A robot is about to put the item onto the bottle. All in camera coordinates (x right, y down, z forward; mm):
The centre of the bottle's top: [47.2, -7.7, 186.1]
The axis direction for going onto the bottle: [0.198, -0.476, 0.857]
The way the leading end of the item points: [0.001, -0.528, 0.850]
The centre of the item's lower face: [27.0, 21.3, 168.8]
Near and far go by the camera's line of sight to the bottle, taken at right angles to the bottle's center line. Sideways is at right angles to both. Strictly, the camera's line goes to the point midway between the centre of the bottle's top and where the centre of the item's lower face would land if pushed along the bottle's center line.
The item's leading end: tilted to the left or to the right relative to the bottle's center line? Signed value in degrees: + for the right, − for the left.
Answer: -11
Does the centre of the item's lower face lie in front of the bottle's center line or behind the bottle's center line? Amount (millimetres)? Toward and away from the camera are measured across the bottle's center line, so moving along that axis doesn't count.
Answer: behind, 16.0 mm
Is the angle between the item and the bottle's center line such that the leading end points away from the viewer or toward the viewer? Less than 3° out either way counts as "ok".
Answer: toward
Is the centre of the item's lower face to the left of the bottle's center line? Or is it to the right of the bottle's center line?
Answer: left
